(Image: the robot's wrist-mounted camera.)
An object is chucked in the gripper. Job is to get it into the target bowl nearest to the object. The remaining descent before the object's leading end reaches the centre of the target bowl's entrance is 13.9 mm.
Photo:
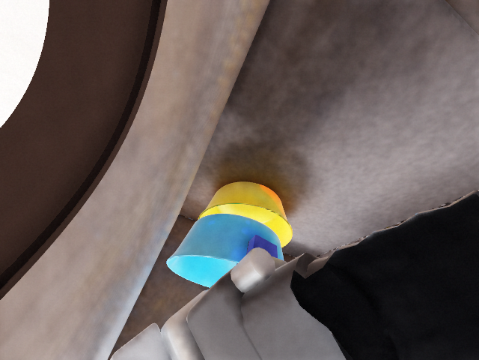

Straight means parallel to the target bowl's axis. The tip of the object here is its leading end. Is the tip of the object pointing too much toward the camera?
Yes
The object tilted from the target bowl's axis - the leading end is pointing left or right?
Right
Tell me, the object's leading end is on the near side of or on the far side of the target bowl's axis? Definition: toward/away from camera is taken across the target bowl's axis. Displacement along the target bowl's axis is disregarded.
Near side
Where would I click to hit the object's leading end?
[236, 235]
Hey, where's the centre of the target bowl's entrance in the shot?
[243, 232]
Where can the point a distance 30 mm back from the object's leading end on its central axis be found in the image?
[230, 263]
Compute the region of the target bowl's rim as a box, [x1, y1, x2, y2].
[199, 203, 290, 252]
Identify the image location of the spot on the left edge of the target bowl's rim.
[199, 225]
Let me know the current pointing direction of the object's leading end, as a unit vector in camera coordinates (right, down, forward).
[0.18, -0.71, 0.68]
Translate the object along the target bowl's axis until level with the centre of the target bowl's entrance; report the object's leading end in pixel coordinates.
[237, 224]
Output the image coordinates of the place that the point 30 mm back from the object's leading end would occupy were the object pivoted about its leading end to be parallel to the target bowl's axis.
[232, 263]
